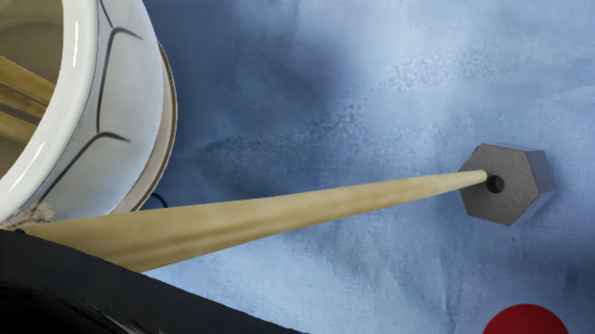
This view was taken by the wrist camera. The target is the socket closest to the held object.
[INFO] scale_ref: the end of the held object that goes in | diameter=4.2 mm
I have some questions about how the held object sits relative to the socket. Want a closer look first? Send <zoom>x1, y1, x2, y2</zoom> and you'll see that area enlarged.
<zoom>430, 140, 530, 240</zoom>
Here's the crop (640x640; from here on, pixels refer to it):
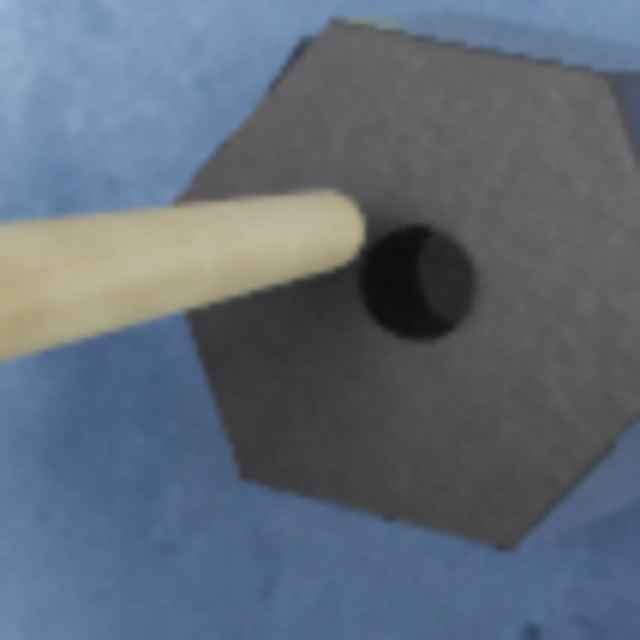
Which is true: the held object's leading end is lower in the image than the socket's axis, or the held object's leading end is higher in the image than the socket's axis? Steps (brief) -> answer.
Leading end at [334, 228], socket at [417, 283]
Gap along the axis ≈ 21.4 mm
Pushed straight in, it lands at [463, 207]
Its miss has a component of 66.2 px up in the image
Scale that way ≈ 18.0 px/mm
Offset = 66.2 / 18.0 = 3.7 mm
Answer: higher
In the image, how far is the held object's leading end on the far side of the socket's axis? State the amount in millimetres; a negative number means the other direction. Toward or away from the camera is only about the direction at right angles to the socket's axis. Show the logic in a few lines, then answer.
Leading end at [334, 228], socket at [417, 283]
Gap along the axis ≈ 21.4 mm
Pushed straight in, it lands at [463, 207]
Its miss has a component of 60.9 px toward the camera
Scale that way ≈ 18.04 px/mm
Offset = 60.9 / 18.04 = 3.4 mm
Answer: -3.4
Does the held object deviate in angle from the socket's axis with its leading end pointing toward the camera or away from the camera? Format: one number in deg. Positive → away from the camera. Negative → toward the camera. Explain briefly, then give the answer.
Leading end at [334, 228]
30 mm back along its center line: [132, 266]
If it were straight, that would be at [110, 264]
The difference has a component of 20.8 px toward the camera
At about 21.32 px/mm, that's 20.8 / 21.32 = 1.0 mm
Its tail end leans asin(1.0 / 30) = 2° that way, so its leading end points away from the camera
Answer: 2
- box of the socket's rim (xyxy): [359, 225, 476, 341]
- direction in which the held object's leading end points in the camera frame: [0.54, -0.05, 0.84]
